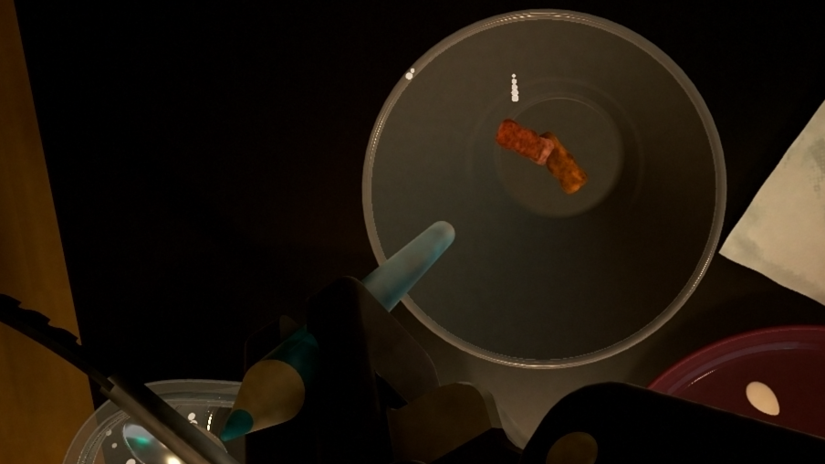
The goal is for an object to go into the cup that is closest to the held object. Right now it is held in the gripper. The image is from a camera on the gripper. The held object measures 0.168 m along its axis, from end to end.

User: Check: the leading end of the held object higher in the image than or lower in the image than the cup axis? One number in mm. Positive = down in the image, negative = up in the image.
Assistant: 10.8
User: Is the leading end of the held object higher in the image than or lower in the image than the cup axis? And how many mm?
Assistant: lower, 10.8 mm
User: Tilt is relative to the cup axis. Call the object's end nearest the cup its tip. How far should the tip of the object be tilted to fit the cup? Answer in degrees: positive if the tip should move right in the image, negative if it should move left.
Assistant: +2°
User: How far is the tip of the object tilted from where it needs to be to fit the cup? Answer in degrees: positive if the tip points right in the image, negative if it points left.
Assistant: -2°
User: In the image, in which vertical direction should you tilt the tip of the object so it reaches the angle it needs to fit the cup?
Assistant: Up
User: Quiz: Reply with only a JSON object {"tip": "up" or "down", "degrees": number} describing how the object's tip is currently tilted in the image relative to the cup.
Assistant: {"tip": "down", "degrees": 2}
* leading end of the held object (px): (442, 233)
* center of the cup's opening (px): (537, 195)
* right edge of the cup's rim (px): (717, 198)
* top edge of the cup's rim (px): (541, 16)
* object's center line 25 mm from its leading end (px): (430, 245)
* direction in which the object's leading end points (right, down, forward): [0.15, -0.15, 0.98]
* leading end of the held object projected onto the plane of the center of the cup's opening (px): (443, 232)
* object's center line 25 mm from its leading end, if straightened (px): (426, 248)
